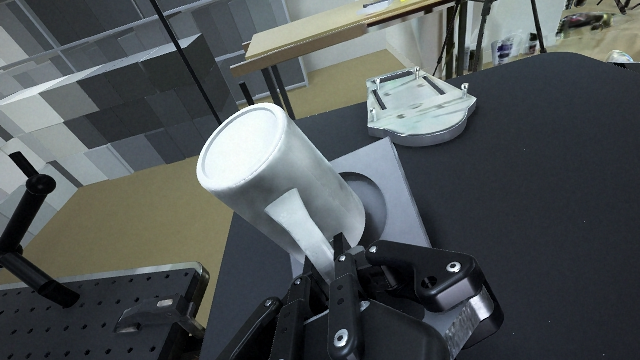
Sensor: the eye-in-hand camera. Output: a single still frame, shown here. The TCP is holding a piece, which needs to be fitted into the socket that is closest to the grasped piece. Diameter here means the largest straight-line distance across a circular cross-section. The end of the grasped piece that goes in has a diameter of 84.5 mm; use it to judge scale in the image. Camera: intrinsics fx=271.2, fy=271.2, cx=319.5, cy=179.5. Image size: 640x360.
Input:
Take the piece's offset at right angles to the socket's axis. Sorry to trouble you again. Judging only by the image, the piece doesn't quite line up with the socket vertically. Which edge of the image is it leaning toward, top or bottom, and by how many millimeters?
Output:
Bottom, 16 mm
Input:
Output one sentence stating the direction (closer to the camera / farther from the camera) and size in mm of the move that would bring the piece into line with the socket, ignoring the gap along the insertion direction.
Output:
Move it 9 mm closer to the camera.
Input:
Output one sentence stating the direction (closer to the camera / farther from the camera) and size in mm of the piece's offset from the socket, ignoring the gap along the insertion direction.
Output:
The piece is 9 mm farther from the camera.
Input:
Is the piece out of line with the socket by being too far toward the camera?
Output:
No
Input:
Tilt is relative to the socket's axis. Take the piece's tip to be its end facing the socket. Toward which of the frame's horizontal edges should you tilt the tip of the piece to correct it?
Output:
Toward the top edge
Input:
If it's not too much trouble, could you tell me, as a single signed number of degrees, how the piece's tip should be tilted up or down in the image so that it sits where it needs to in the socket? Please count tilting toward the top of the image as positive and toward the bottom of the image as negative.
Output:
+12.2°
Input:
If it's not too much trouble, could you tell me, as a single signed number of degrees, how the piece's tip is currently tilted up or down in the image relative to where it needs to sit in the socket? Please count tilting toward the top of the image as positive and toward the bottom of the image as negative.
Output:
-12.2°
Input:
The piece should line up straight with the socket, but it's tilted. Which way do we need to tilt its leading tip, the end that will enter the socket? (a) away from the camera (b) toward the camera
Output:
a
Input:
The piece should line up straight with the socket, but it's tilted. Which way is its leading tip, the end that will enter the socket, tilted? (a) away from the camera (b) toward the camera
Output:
b
